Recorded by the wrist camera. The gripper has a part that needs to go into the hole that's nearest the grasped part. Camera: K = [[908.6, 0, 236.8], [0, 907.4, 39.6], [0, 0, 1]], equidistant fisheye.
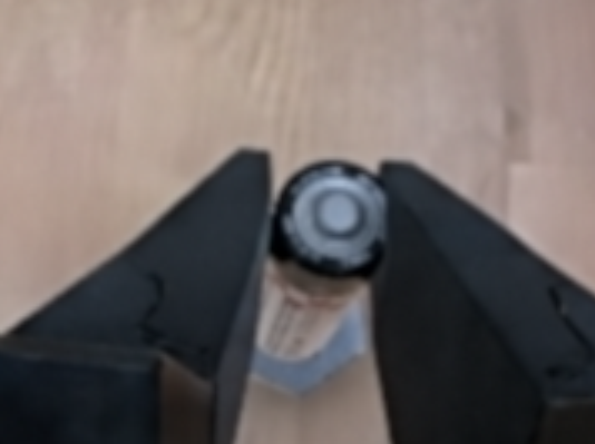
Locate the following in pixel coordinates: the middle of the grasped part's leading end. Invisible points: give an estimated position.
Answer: (290, 318)

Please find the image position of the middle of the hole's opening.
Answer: (293, 317)

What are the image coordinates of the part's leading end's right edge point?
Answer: (333, 318)

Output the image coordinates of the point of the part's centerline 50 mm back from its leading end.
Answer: (338, 212)

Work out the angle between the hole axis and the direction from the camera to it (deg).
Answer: 6°

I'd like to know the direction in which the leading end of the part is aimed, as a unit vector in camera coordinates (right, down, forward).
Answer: [-0.05, 0.52, 0.85]

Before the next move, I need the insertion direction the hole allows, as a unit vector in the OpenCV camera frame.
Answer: [0.02, 0.38, 0.92]

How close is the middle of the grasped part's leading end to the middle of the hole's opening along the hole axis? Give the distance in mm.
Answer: Can't tell exactly from nearly end-on: about 16 to 35 mm. A side view would settle it.

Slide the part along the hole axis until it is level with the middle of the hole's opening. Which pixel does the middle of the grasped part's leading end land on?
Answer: (285, 330)

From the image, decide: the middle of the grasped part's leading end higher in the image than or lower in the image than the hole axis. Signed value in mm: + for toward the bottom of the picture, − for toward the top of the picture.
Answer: +2.4

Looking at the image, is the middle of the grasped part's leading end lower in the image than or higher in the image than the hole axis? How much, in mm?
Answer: lower, 2.4 mm

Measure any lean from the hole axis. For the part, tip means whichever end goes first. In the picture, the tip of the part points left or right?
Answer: left

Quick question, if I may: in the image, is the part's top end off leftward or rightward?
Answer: It is off 4° rightward.

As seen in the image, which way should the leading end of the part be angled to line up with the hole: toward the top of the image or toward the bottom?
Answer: top

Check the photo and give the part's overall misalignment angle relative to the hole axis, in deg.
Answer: 10°
